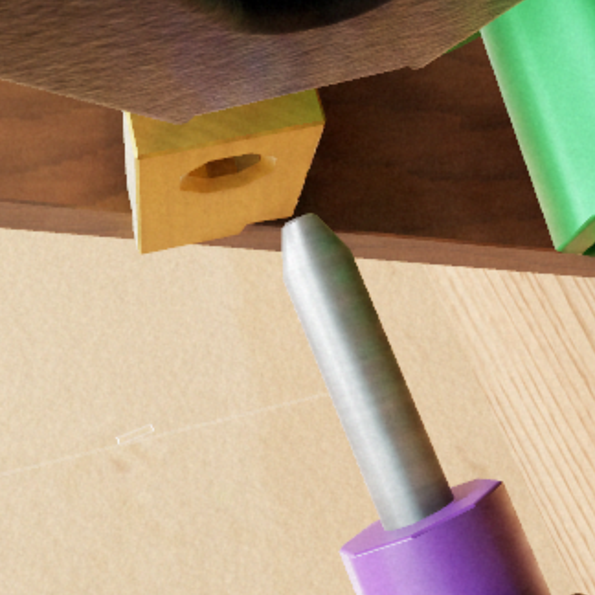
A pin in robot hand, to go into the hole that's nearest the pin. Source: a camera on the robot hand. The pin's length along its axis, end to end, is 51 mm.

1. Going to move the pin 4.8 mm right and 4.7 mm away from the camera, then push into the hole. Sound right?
Not yet. That move goes the wrong way. Tilt the pin's rear end 8° left and 10° towards the camera, pivoting on its leading end. Shift the pin 4.8 mm left and 4.7 mm away from the camera. Then slide it straight in.
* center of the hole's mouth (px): (227, 173)
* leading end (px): (298, 218)
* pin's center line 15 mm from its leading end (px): (369, 392)
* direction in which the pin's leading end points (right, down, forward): [-0.39, -0.90, 0.18]
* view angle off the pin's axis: 84°
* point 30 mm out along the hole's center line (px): (311, 526)
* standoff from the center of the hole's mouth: 7.0 mm
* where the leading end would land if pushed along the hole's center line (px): (278, 141)
